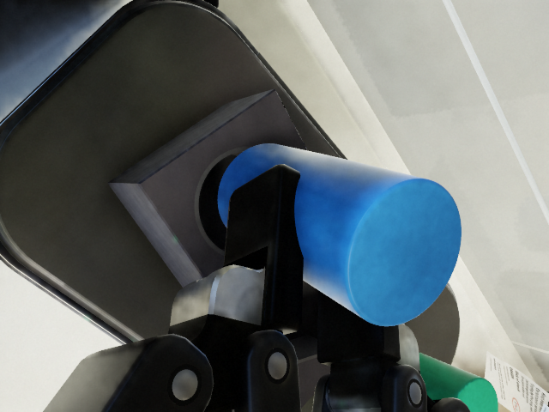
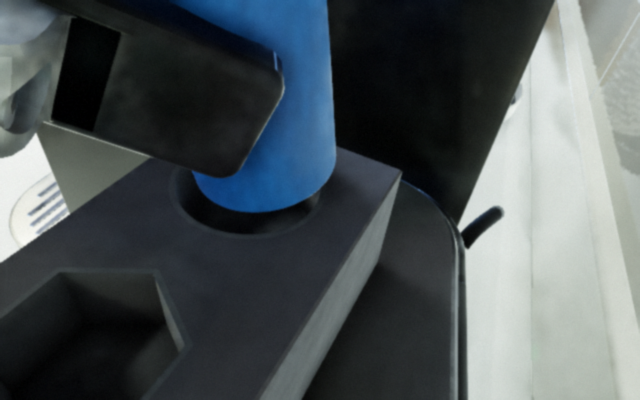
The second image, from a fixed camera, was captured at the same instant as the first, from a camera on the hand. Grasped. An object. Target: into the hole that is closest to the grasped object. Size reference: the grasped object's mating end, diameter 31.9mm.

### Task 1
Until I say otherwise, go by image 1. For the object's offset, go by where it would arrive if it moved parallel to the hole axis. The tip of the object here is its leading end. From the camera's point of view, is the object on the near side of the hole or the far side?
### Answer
The far side.

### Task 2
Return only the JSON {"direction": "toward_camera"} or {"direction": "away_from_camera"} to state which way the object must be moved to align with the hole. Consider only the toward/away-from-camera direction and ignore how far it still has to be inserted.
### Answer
{"direction": "toward_camera"}

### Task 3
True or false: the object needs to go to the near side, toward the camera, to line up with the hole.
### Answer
True

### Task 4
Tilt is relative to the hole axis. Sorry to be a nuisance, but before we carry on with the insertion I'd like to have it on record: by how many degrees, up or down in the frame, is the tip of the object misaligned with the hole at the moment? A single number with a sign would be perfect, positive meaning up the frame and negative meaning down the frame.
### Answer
+11°

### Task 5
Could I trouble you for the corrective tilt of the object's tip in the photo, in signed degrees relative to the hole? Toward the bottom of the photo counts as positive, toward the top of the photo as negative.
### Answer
+11°

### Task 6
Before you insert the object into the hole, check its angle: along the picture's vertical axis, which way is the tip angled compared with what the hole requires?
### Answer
Up

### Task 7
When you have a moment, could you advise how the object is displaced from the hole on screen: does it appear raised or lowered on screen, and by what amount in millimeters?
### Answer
Raised, 3 mm

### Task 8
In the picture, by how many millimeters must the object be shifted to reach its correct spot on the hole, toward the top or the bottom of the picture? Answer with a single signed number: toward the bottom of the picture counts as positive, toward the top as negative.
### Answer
+3 mm

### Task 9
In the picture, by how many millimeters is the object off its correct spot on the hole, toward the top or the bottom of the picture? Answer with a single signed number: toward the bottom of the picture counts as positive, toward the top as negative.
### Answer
-3 mm
